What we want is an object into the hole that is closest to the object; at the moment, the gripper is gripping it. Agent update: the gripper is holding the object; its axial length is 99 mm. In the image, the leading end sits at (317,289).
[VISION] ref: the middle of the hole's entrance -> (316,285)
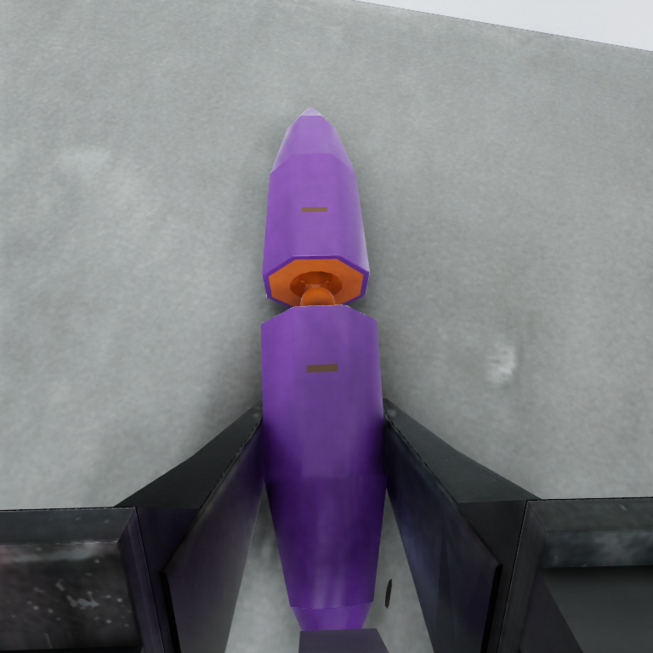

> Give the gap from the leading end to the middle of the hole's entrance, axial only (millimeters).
2.5 mm
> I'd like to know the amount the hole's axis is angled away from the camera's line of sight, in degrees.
59°
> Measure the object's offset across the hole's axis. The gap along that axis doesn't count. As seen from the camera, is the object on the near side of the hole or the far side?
near
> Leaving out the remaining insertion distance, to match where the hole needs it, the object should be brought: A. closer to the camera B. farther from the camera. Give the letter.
B
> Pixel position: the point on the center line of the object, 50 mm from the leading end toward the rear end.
(324,447)
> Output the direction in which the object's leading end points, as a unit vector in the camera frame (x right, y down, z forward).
[-0.05, -0.90, 0.43]
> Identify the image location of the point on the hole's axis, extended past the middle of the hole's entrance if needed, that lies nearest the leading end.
(316,292)
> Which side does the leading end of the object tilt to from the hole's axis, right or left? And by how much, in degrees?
Left, 1°
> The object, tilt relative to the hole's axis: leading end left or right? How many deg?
Left, 1°
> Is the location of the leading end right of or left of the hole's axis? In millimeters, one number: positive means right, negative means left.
0.3
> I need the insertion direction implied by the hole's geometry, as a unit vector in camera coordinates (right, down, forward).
[-0.04, -0.90, 0.44]
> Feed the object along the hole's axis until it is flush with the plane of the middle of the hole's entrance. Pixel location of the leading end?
(316,282)
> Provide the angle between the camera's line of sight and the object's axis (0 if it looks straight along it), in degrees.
60°
